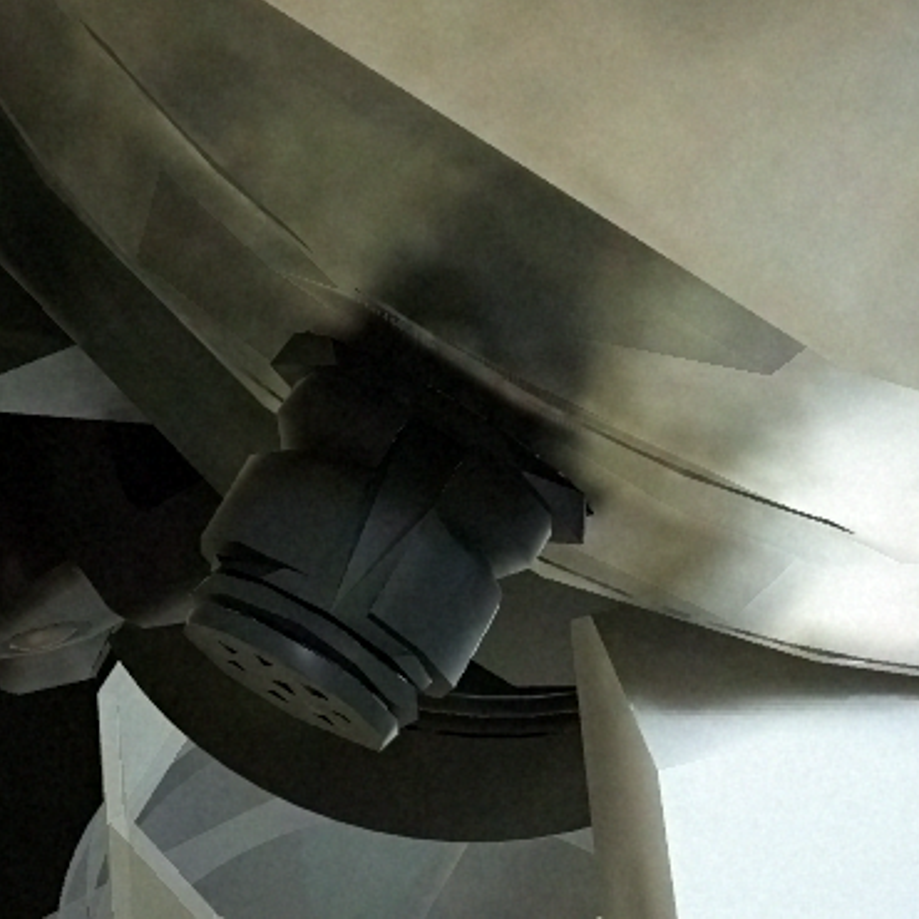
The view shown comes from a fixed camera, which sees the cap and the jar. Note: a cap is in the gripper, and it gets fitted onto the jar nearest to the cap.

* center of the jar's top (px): (418, 731)
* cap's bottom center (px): (456, 485)
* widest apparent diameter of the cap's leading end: 789 px
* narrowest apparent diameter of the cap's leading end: 691 px
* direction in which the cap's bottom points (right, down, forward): [-0.11, 0.50, 0.86]
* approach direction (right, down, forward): [-0.02, 0.72, 0.69]
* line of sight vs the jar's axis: 42°
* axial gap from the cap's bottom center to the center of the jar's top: 32.4 mm
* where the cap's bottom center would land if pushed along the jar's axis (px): (453, 803)
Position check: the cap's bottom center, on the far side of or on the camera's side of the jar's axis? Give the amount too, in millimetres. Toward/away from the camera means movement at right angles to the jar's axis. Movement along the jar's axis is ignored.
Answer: camera's side, 6.9 mm
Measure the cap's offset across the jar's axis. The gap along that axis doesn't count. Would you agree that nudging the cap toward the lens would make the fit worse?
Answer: Yes
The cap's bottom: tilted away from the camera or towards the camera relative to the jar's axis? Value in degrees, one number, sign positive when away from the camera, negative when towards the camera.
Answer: 16
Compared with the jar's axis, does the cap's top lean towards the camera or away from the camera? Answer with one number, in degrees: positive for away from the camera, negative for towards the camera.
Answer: -16
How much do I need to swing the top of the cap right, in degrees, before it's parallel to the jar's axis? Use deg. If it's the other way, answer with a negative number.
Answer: -5
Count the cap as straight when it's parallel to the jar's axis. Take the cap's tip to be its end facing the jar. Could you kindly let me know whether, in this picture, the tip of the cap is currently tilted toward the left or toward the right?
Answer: The tip is tilted toward the left.
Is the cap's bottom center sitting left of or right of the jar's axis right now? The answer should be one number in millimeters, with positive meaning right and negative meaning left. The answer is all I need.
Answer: 2.5
